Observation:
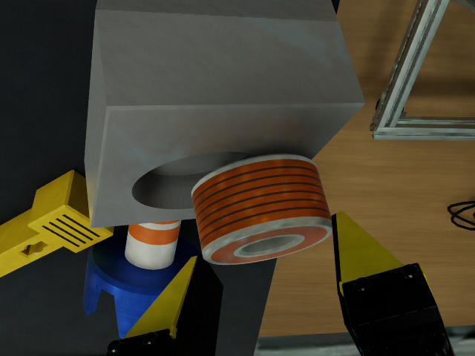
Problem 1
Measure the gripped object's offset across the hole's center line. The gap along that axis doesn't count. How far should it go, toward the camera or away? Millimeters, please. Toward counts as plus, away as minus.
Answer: +3.3 mm
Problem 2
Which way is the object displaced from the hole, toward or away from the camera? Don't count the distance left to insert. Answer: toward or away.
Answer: away
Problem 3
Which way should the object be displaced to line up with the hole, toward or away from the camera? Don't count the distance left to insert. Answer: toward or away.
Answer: toward
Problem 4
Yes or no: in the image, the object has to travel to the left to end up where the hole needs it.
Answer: Yes
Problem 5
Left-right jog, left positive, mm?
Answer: 17.2 mm
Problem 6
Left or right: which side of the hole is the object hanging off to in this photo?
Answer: right
